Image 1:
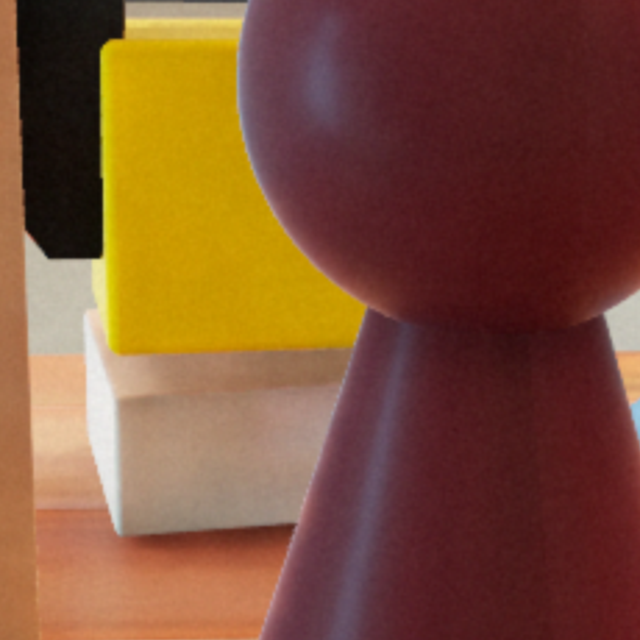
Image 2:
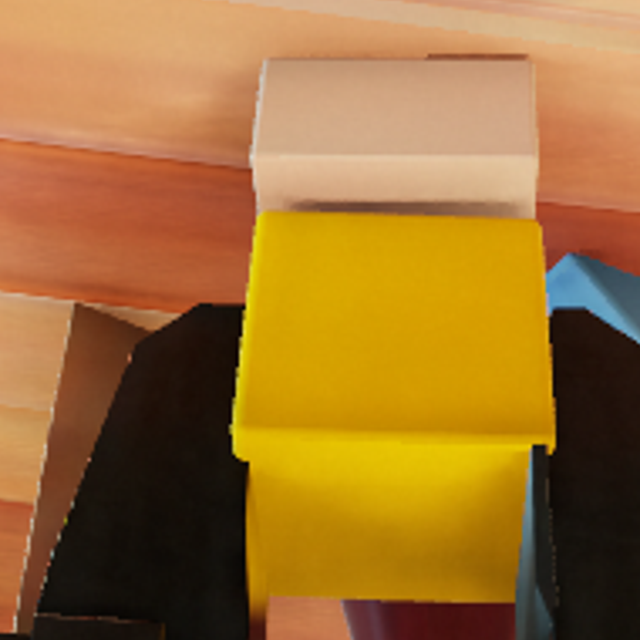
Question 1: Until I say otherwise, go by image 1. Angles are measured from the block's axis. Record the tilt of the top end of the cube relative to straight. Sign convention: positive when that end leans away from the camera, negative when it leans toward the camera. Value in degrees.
6°
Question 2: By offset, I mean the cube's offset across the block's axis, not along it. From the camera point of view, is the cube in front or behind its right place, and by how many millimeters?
In front, 4.9 mm
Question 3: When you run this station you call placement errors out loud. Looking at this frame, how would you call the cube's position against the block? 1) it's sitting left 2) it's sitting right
2
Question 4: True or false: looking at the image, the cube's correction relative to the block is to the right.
False
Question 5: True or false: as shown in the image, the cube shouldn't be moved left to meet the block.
False
